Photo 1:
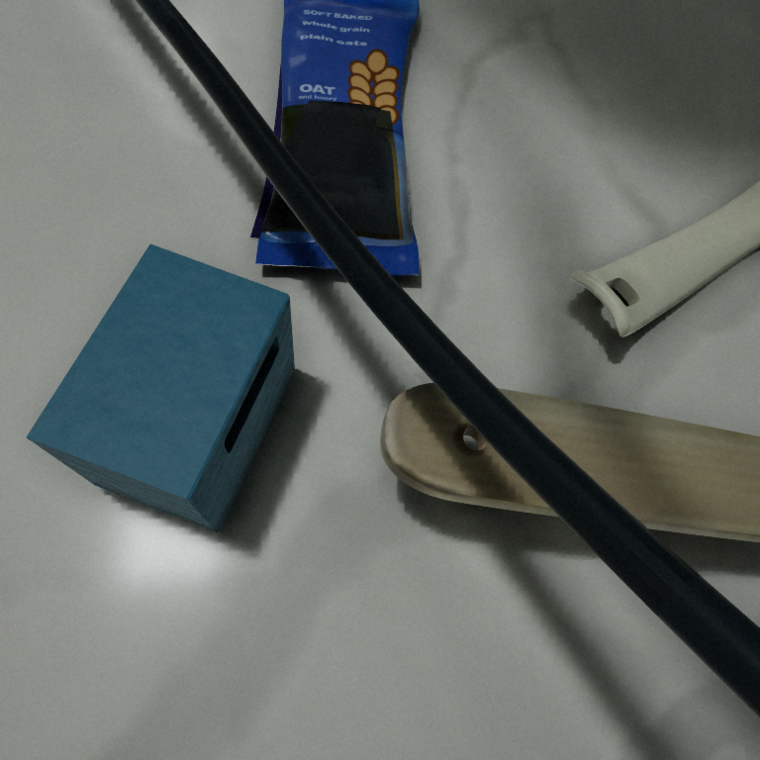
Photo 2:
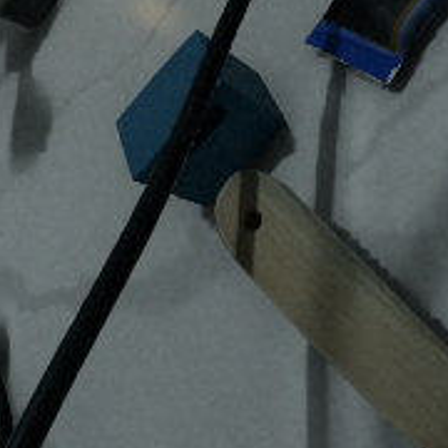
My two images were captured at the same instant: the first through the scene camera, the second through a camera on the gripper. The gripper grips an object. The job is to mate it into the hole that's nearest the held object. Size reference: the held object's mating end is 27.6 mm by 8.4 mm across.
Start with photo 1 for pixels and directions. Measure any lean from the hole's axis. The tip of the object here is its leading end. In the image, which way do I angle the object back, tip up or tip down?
Tip up
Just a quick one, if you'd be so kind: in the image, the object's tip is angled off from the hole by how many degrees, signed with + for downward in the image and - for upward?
+10°
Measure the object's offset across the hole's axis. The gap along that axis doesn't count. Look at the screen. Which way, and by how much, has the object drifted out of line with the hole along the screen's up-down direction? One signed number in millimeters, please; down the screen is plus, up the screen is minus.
-3.0 mm
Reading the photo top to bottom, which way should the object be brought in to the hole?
Toward the bottom
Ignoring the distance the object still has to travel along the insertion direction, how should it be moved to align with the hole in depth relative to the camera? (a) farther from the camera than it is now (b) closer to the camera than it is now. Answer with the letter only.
b
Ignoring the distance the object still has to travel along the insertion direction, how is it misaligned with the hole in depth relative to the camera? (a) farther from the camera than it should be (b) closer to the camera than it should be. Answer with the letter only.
a
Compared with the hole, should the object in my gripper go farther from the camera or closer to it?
It should go closer to the camera.
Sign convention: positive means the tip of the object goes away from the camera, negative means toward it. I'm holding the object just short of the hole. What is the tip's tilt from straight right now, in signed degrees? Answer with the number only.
-5
